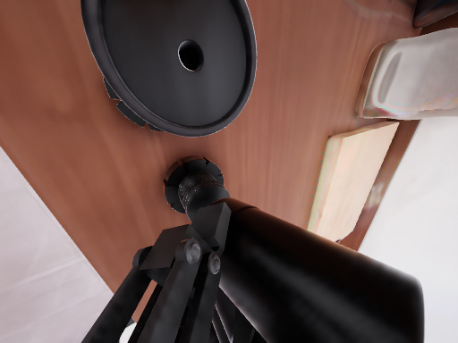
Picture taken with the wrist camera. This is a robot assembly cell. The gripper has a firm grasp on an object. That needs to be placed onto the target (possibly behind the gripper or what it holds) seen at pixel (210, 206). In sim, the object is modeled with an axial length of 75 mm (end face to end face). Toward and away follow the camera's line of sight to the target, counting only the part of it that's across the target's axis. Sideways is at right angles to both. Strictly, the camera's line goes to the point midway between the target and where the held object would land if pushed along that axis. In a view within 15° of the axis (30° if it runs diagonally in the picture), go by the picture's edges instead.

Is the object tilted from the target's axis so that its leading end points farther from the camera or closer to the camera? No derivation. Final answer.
farther
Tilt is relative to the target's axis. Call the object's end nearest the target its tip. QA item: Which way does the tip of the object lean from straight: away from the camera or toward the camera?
The tip leans 6° away from the camera.
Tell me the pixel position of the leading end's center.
(222, 230)
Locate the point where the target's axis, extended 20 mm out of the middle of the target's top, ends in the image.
(222, 222)
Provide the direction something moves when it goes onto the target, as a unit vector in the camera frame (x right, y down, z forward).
[-0.49, -0.35, 0.79]
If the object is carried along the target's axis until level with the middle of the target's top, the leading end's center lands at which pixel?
(207, 209)
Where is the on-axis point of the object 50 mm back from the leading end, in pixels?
(303, 288)
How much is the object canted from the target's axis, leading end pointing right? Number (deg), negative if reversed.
-15
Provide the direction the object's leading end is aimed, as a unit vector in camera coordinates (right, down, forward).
[-0.64, -0.12, 0.76]
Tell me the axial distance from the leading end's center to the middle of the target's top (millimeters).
25 mm
